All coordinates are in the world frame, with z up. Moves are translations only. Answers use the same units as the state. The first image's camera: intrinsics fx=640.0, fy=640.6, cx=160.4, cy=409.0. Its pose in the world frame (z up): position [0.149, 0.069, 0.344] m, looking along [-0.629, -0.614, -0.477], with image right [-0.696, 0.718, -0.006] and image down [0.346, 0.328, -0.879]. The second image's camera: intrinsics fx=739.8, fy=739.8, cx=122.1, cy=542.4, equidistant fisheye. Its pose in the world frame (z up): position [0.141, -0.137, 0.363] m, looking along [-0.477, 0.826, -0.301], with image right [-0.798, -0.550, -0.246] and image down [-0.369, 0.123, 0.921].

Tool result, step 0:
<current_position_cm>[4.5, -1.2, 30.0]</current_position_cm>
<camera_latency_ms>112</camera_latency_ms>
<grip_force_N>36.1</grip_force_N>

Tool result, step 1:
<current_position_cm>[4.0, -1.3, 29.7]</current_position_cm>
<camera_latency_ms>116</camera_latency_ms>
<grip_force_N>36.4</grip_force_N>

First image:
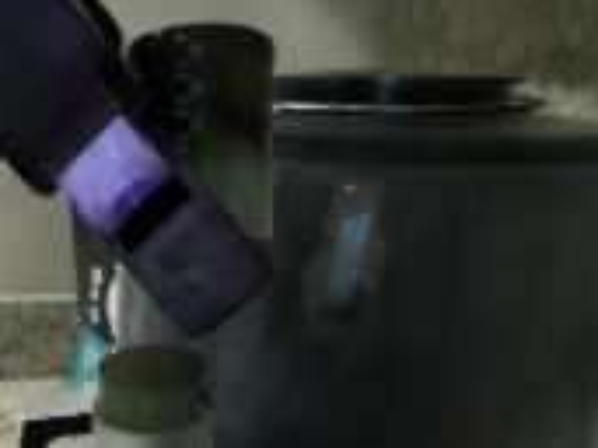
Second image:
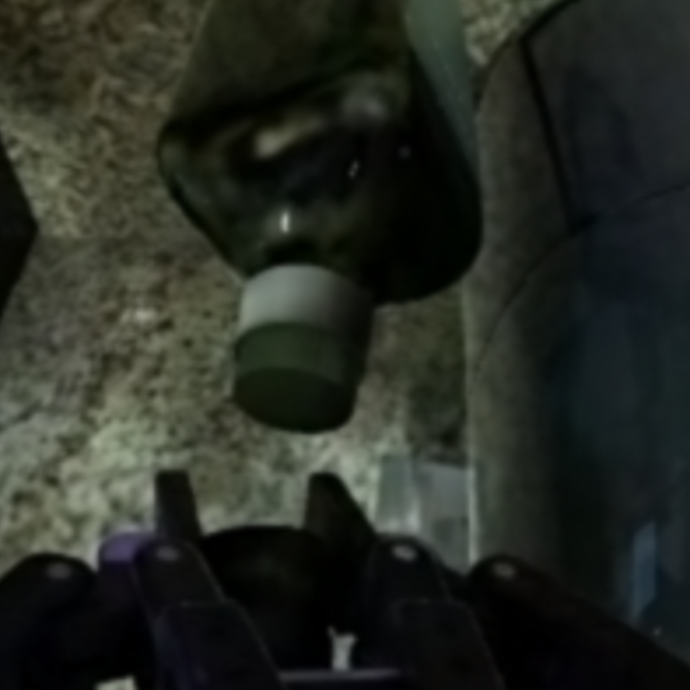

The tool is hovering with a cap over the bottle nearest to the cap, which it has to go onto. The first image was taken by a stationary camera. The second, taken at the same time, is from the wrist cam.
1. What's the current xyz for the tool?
[4.0, -1.3, 29.7]
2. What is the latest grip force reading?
36.4 N
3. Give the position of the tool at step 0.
[4.5, -1.2, 30.0]
